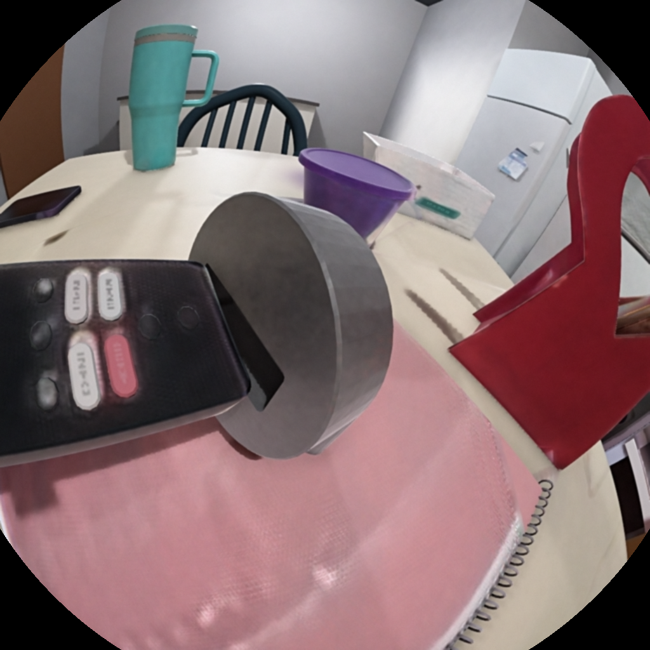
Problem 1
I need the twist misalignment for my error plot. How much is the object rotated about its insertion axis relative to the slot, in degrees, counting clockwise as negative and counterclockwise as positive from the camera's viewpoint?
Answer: -13°
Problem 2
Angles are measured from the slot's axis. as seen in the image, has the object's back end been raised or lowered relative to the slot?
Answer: it's been raised.
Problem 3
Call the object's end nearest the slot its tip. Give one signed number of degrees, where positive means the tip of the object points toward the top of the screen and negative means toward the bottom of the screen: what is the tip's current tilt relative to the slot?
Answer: -2
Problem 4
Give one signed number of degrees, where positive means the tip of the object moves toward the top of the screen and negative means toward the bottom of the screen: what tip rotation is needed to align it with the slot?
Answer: 2
